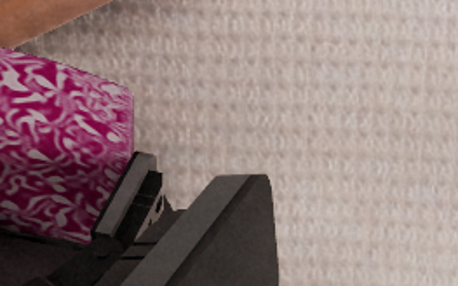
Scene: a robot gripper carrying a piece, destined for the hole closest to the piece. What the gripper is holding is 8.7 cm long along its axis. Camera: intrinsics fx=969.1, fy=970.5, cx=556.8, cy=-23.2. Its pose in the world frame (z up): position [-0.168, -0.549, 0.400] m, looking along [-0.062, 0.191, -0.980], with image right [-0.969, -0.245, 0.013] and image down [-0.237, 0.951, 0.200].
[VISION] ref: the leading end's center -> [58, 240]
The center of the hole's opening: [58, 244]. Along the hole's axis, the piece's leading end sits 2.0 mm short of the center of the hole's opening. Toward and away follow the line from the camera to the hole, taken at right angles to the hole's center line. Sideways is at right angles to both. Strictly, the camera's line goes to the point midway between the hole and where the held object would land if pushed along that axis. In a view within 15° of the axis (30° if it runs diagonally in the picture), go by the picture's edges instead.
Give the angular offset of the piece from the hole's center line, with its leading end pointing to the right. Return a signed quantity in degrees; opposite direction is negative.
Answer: 7
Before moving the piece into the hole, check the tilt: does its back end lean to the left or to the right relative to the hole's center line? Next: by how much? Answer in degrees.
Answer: Left, 7 deg
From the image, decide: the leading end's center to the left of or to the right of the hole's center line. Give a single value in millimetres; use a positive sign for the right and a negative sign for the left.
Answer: 0.1
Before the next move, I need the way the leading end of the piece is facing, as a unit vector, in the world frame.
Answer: [-0.01, 0.95, -0.31]
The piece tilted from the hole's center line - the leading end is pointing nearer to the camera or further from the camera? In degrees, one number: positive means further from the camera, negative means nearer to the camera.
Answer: 17
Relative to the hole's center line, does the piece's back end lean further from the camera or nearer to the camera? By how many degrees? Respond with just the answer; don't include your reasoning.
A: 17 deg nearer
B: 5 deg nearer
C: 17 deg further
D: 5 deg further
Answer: A
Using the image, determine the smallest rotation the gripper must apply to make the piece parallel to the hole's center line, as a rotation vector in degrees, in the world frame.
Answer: [18, 0, 0]
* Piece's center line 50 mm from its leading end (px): [56, 143]
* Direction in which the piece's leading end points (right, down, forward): [-0.23, 0.84, 0.49]
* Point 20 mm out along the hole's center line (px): [65, 198]
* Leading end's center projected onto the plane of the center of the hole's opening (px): [58, 245]
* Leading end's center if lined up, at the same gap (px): [58, 240]
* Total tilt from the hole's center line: 18 deg
